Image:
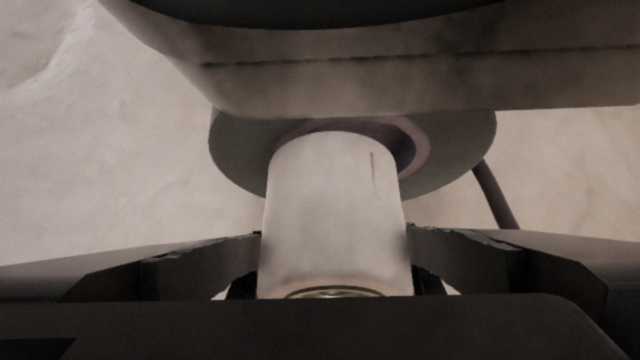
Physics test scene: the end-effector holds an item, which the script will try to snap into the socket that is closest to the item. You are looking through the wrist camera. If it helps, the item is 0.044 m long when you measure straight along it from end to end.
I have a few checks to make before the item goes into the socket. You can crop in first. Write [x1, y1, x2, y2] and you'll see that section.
[180, 50, 490, 360]
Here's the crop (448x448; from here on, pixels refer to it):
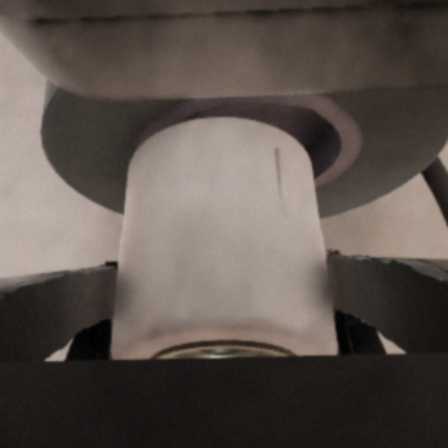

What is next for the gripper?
Swing the item's back end 7.2° further from the camera, pivoting on its leading end. Move the item 6.2 mm to the right. Then guide it straight in.

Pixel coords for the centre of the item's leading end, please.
(219, 174)

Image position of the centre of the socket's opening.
(245, 156)

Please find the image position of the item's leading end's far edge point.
(223, 220)

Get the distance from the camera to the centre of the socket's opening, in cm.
13.1 cm

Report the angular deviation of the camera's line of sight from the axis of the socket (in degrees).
60.5°

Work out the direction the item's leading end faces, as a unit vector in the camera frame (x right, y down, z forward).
[0.00, -0.83, 0.55]

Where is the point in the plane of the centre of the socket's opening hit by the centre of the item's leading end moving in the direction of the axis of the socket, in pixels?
(218, 158)
